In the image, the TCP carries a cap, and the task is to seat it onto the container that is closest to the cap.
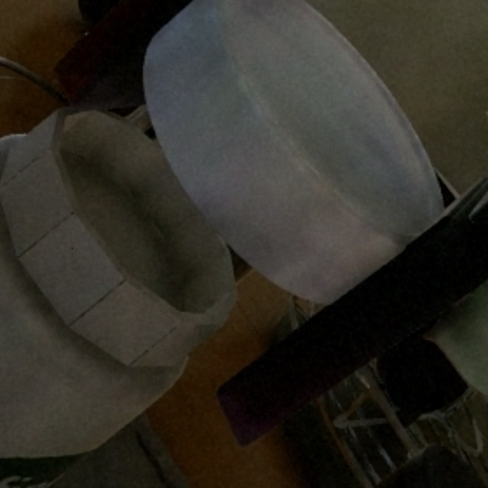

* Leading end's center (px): (269, 150)
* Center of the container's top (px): (151, 206)
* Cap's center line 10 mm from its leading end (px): (326, 104)
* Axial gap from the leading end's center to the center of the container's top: 18.3 mm
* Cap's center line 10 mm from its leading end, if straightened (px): (330, 101)
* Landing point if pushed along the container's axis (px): (158, 241)
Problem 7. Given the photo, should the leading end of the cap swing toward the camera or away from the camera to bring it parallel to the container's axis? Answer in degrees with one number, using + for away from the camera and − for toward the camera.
-13
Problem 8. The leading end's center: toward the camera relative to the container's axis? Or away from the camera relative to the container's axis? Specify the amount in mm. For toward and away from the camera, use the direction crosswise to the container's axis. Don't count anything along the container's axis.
4.7 mm toward
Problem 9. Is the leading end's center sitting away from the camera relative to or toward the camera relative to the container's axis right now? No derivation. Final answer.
Toward
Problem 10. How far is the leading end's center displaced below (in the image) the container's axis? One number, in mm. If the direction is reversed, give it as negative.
4.1
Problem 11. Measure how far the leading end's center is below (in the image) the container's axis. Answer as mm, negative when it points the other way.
4.1
